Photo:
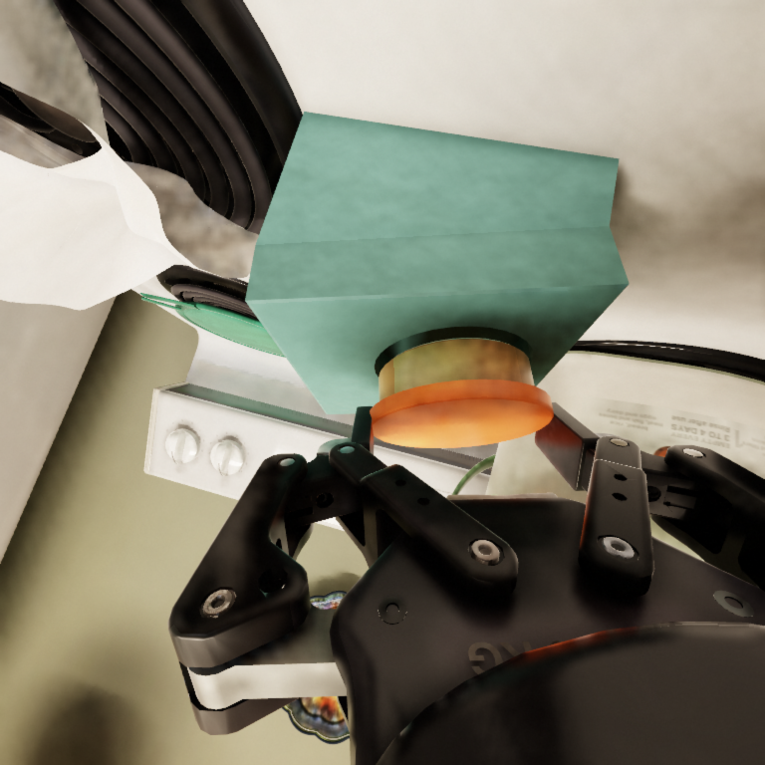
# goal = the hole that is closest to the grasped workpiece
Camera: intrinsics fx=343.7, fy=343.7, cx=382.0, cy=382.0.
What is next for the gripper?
Shift the grasped workpiece 4 mm nearer to the camera. Then guide it straight in.

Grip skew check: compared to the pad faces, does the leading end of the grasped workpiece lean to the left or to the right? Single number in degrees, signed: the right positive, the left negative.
0

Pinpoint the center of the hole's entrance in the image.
[450, 367]

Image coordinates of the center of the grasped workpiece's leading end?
[451, 372]

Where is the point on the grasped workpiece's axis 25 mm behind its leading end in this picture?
[456, 423]

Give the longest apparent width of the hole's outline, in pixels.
159 px

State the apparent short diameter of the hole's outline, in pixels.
67 px

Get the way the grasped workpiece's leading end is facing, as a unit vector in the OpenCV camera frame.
[-0.02, -0.92, 0.39]

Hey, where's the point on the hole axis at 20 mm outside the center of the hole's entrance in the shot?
[454, 408]

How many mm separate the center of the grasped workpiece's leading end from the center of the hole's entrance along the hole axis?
1 mm

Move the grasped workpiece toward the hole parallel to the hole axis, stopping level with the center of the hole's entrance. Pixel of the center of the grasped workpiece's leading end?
[451, 370]

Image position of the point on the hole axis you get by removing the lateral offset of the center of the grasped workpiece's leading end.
[450, 369]
